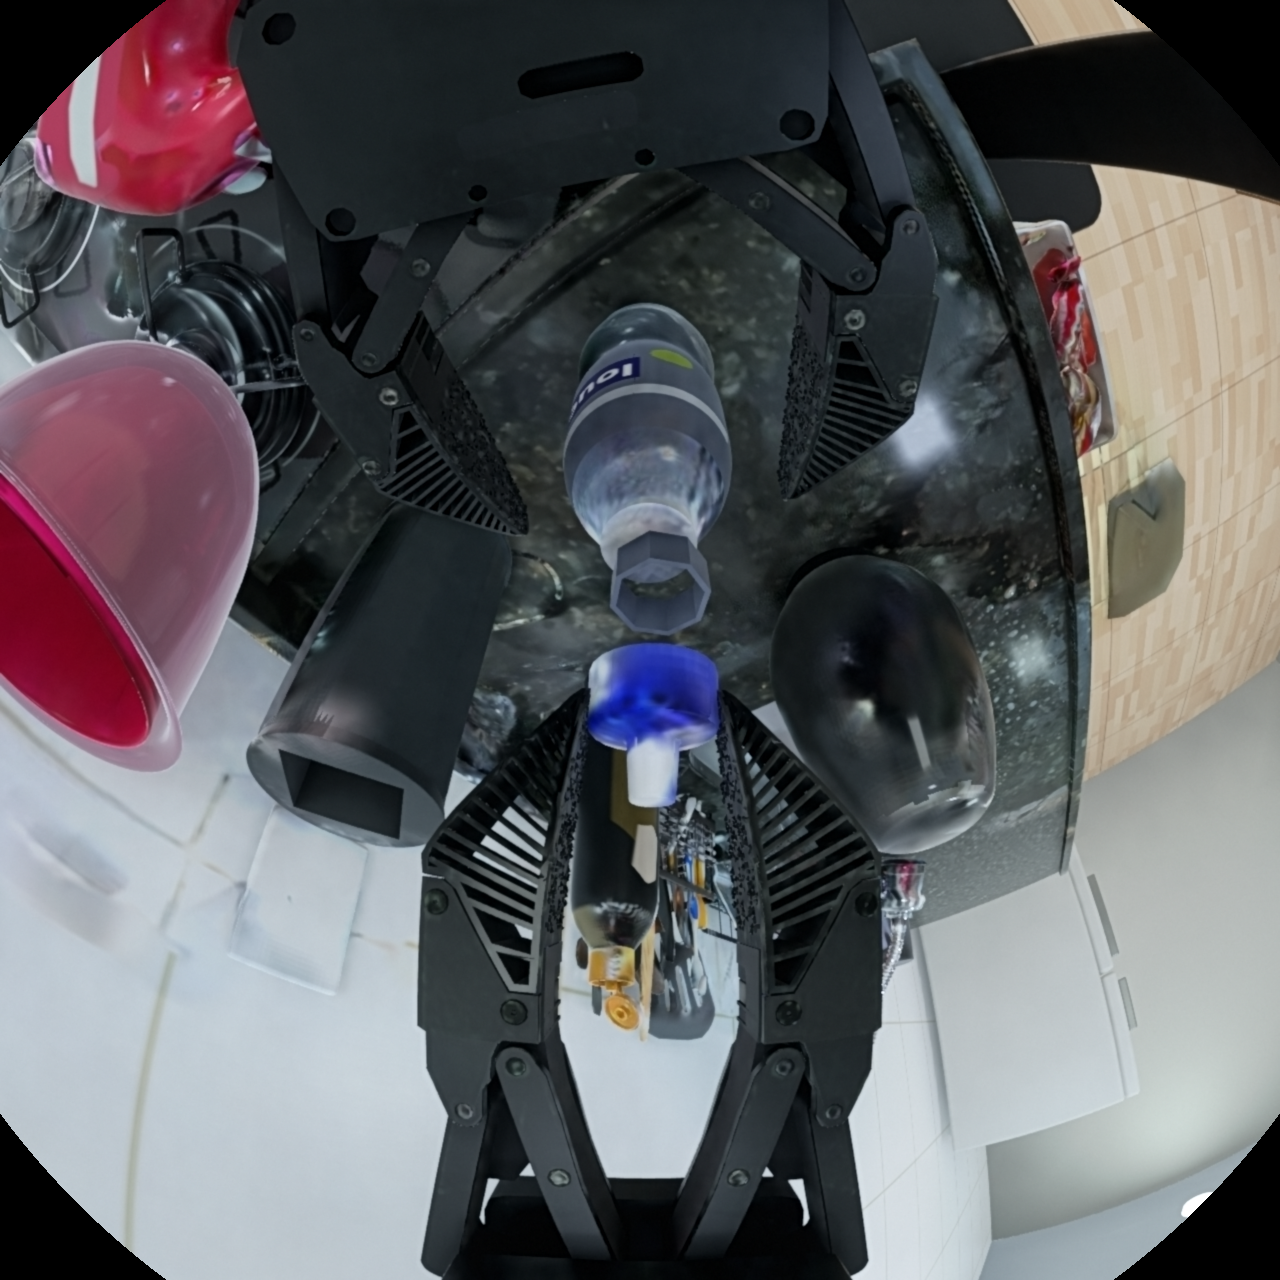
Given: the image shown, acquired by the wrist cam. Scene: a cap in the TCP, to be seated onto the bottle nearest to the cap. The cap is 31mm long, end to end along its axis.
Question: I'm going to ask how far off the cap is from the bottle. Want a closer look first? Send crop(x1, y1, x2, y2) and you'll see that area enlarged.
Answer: crop(490, 500, 840, 850)
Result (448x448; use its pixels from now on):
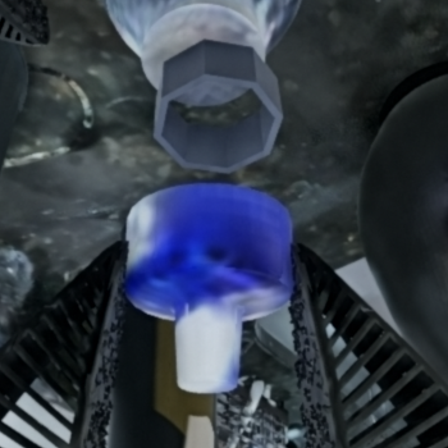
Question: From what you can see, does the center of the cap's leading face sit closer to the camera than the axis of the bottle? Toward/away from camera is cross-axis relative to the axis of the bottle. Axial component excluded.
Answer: No
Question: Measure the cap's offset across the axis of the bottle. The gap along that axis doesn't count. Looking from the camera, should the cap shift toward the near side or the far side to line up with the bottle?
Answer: Near side
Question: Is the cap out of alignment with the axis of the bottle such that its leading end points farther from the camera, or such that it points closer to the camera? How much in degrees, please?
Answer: Closer, 16 degrees
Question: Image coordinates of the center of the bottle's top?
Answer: [217, 126]
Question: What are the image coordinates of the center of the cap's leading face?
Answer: [209, 221]
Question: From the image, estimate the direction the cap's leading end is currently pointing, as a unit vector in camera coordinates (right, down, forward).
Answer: [0.02, -0.87, 0.50]
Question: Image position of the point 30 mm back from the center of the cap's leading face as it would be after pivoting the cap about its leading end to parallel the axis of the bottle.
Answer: [211, 362]
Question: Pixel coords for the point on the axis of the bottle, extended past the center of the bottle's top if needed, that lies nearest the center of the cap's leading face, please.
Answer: [219, 180]
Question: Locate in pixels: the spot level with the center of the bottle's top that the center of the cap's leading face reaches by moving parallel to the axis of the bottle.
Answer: [208, 167]
